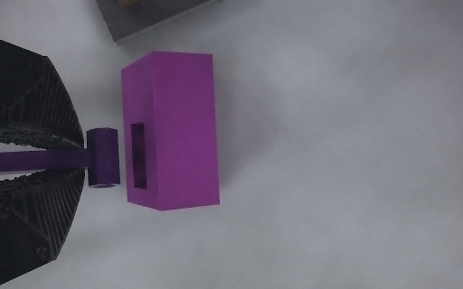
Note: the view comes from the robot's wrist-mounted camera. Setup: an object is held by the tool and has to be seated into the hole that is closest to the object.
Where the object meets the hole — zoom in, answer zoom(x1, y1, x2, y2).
zoom(0, 79, 210, 289)
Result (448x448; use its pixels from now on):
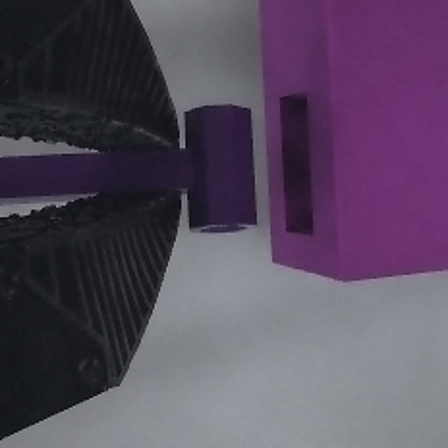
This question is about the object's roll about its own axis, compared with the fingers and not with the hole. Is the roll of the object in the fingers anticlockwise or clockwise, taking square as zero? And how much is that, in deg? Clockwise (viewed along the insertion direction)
Anticlockwise, 10.8°
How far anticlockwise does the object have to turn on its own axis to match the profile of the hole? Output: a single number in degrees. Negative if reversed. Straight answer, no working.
-11.4
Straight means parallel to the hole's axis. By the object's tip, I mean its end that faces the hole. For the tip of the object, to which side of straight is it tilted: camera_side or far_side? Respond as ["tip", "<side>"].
["tip", "camera_side"]
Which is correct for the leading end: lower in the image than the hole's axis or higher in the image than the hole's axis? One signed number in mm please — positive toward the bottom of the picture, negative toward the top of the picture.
0.4
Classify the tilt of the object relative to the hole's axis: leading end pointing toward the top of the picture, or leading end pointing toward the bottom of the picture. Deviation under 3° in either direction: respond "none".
none
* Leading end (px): (253,168)
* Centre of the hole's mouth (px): (296,164)
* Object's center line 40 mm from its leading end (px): (40,179)
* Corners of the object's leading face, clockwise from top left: (251,106), (257,224), (256,229), (250,116)
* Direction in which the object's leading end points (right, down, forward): [0.96, -0.04, 0.26]
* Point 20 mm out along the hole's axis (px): (197,169)
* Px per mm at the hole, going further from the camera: 1.5
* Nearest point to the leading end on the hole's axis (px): (255,166)
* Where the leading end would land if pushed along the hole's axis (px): (294,166)
